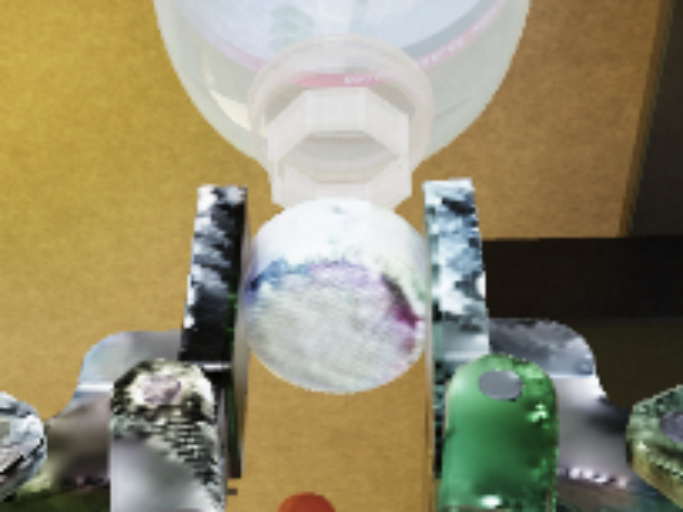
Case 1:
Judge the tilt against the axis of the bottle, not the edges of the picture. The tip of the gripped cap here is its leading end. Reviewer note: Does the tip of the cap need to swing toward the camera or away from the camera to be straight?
The tip needs to swing 10° toward the camera.

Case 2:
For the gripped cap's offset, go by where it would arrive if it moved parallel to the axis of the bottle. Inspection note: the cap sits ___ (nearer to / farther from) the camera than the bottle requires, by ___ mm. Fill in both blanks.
Farther from, 6 mm
